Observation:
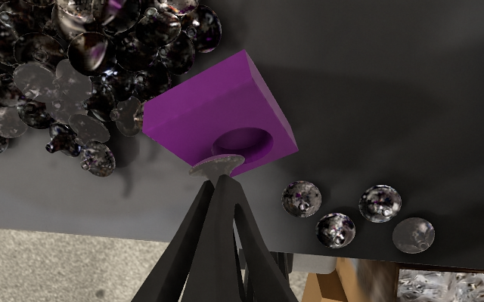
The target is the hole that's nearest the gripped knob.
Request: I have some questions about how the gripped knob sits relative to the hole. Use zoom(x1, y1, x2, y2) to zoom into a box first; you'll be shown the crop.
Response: zoom(130, 20, 340, 230)
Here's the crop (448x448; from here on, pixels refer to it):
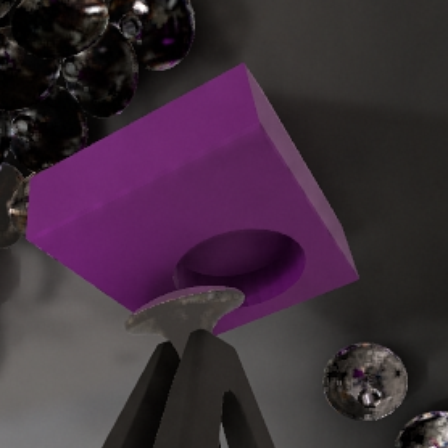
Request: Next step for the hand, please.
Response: Swing the gripped knob's tail end 6 deg left and 21 deg closer to the camera, pivoting on its leading end. Move the gripped knob 0.016 m right and 0.001 m farther from the camera. Then slide it straight in.
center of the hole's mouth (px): (240, 272)
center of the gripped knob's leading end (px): (180, 293)
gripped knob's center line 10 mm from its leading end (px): (190, 331)
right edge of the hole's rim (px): (306, 262)
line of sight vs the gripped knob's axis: 77 deg
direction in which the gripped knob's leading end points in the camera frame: [-0.27, -0.94, 0.22]
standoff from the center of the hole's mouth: 0.004 m
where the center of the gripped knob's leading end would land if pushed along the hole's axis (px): (178, 278)
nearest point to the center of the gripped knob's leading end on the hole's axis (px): (243, 286)
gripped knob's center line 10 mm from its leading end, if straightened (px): (184, 327)
